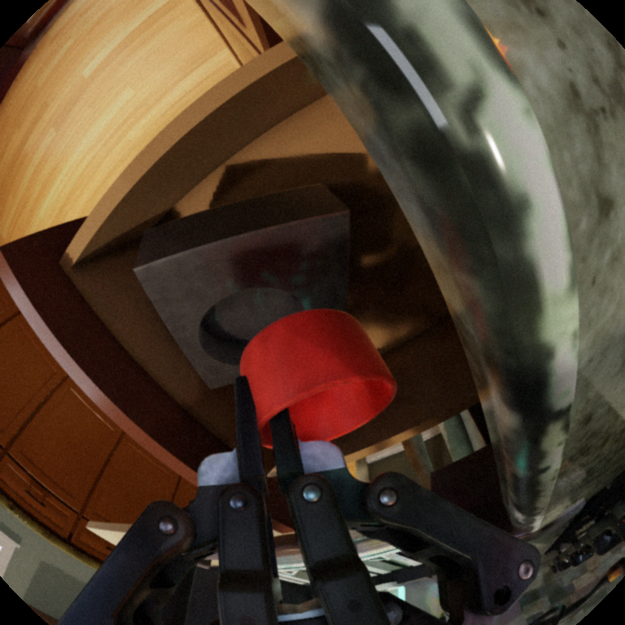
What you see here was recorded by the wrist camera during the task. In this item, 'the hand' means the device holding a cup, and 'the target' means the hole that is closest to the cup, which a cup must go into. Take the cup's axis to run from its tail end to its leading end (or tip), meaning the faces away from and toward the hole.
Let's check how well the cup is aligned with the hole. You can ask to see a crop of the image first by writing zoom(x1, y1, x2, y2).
zoom(130, 150, 480, 500)
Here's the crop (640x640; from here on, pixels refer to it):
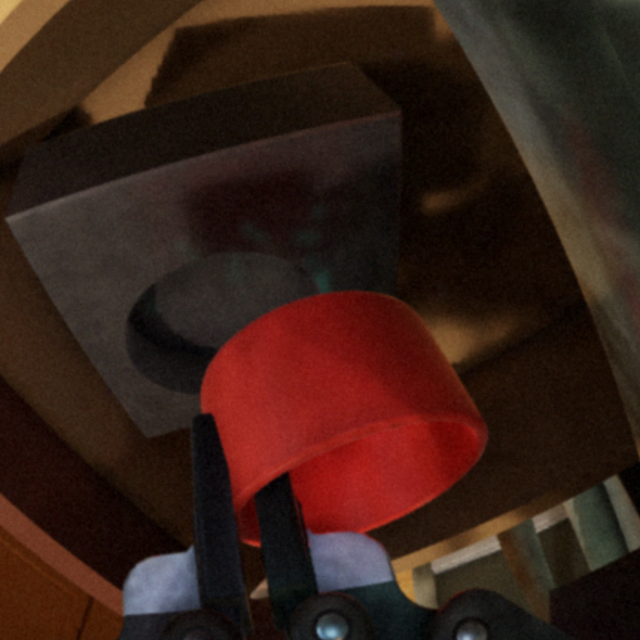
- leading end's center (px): (314, 369)
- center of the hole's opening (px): (227, 333)
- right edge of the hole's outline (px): (325, 302)
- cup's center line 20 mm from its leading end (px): (344, 446)
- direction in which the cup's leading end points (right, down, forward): [-0.32, -0.69, 0.65]
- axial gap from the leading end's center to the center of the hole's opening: 30.8 mm
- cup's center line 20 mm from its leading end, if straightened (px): (345, 446)
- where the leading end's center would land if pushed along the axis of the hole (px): (279, 277)
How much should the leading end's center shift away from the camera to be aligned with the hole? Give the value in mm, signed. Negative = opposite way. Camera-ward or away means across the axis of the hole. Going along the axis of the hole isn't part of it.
14.8
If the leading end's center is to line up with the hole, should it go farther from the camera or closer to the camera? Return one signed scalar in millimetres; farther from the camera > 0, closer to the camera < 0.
14.8
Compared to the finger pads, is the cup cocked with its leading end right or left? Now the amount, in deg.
6.6 degrees left
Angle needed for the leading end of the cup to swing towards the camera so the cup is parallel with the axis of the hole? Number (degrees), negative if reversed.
-0.2
